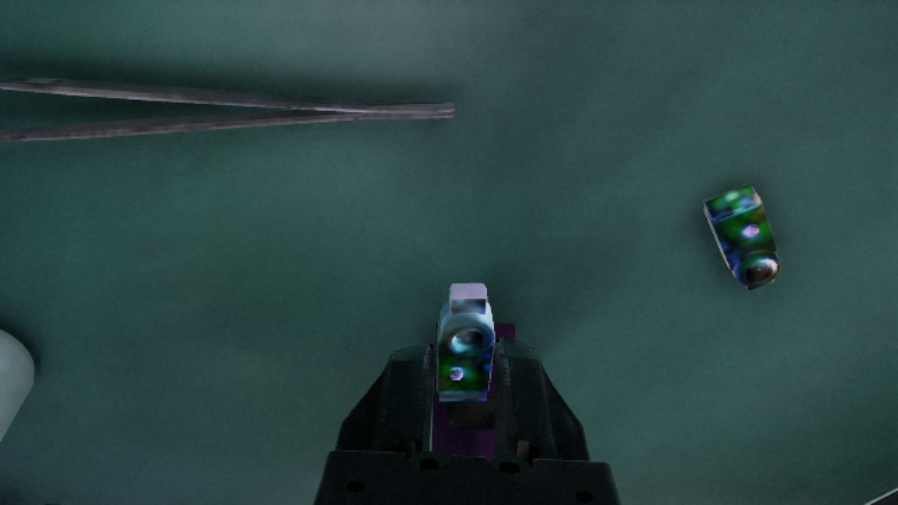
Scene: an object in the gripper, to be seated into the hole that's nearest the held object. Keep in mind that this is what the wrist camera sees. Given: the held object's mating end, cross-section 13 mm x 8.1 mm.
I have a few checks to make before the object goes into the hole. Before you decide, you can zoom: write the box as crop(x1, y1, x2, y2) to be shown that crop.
crop(340, 230, 590, 480)
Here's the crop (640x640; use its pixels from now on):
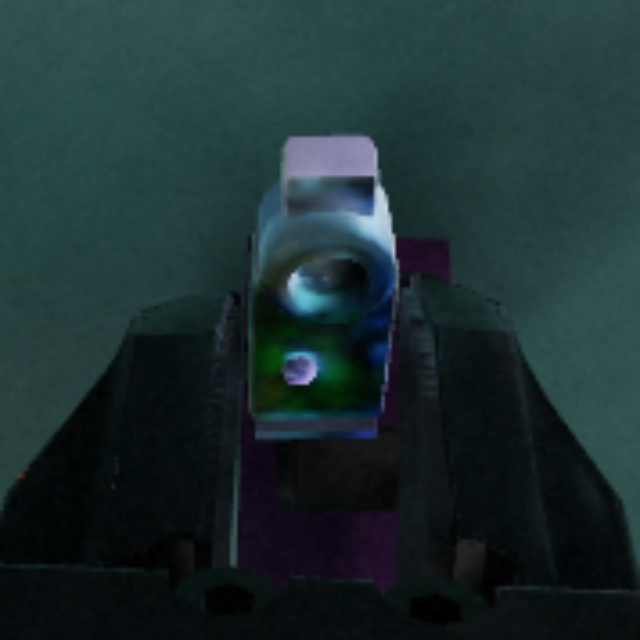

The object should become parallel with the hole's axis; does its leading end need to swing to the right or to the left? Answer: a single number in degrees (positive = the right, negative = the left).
1

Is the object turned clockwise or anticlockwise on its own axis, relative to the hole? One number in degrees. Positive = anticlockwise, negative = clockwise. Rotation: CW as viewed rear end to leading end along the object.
3

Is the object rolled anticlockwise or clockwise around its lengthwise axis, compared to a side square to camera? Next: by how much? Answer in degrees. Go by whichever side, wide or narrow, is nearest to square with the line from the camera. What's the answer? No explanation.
Anticlockwise, 7°

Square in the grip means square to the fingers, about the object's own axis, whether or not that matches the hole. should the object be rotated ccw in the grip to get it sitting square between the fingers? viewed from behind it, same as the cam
no

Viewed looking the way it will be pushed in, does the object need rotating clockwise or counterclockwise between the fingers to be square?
clockwise
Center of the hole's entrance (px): (356, 467)
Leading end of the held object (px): (313, 406)
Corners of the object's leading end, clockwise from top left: (249, 375), (373, 373), (380, 439), (251, 440)
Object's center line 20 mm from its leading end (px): (324, 267)
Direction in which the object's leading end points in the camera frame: [-0.04, 0.76, 0.65]
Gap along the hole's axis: 10 mm
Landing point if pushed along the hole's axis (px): (311, 466)
